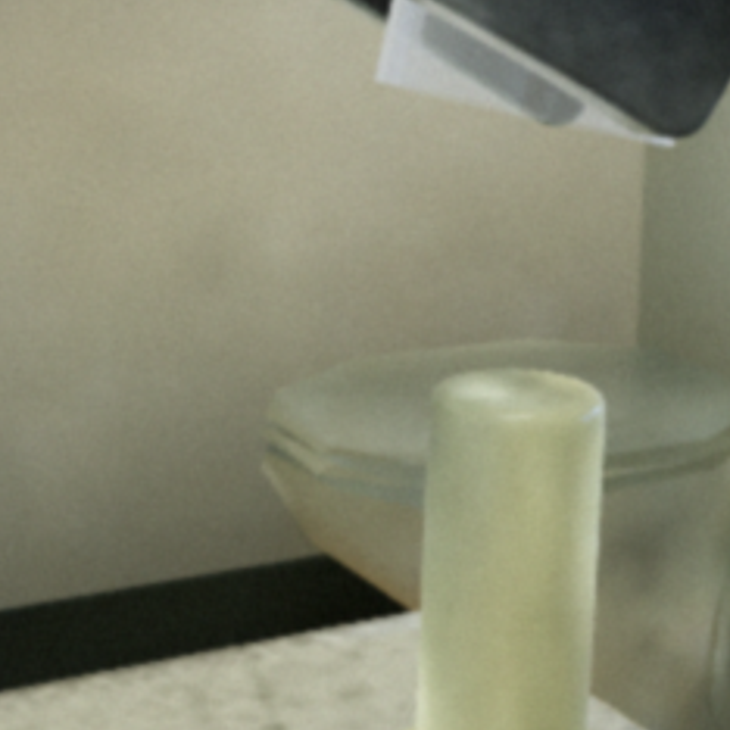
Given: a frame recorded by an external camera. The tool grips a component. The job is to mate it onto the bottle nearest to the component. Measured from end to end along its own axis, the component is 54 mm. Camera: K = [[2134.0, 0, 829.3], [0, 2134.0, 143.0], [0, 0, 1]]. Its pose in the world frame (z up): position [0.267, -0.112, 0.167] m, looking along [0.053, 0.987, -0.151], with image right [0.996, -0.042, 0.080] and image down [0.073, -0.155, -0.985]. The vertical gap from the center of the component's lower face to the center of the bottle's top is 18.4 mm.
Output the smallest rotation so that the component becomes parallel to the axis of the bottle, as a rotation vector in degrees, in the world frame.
[8, -8, 0]
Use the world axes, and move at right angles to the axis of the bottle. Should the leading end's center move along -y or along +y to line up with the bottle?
-y
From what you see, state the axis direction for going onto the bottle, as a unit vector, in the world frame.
[0.00, 0.00, -1.00]
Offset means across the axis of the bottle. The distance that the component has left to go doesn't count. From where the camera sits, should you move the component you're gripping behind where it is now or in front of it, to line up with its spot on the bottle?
In front
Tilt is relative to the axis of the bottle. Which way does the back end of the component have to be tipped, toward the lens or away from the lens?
Toward the lens
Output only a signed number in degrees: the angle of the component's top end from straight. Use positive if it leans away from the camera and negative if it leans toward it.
7
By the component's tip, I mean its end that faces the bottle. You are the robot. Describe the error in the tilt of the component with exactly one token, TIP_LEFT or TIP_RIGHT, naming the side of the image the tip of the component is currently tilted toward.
TIP_LEFT
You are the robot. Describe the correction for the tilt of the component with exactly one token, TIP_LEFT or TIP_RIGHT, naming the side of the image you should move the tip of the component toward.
TIP_RIGHT
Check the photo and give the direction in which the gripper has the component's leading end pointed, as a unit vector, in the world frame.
[-0.15, -0.14, -0.98]
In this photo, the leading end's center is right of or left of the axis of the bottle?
left
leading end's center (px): (525, 113)
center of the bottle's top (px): (518, 388)
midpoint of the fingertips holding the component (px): (486, 59)
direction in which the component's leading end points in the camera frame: [-0.22, 0.98, 0.01]
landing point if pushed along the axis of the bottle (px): (510, 369)
